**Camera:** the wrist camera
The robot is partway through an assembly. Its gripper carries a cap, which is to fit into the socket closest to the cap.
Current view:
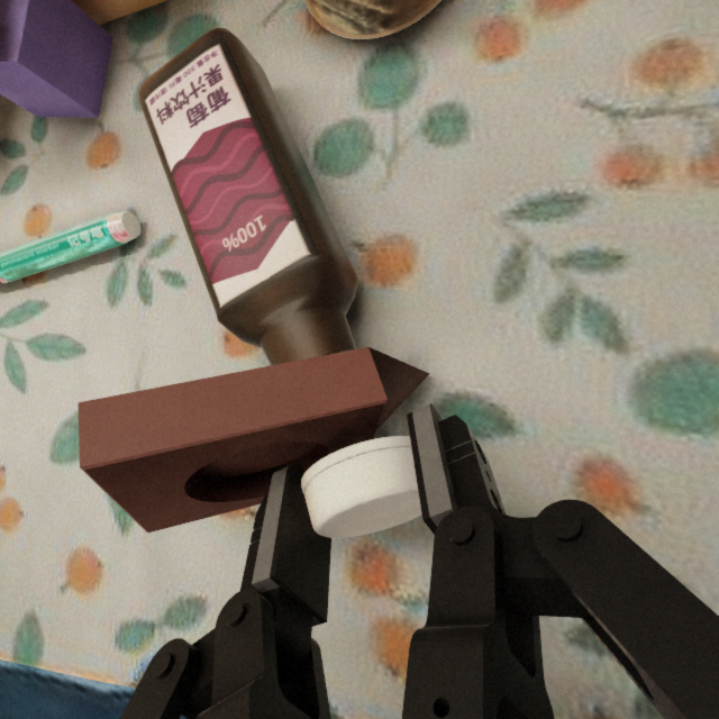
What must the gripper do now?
Swing the cap's rear end 2.0° right and 2.4° away from the camera, pivoting on its leading end. Move the cap 29 mm left and 7 mm away from the camera. Then guide it straight in.
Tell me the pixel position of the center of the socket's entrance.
(261, 473)
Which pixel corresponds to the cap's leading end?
(366, 466)
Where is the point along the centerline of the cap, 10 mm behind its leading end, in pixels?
(376, 500)
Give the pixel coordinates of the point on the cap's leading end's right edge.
(430, 450)
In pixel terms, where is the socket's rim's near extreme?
(247, 448)
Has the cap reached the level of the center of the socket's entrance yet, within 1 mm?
no
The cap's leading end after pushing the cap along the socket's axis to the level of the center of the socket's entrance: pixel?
(357, 438)
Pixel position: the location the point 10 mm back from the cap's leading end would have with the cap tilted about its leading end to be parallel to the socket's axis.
(377, 500)
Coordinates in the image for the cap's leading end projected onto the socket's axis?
(267, 502)
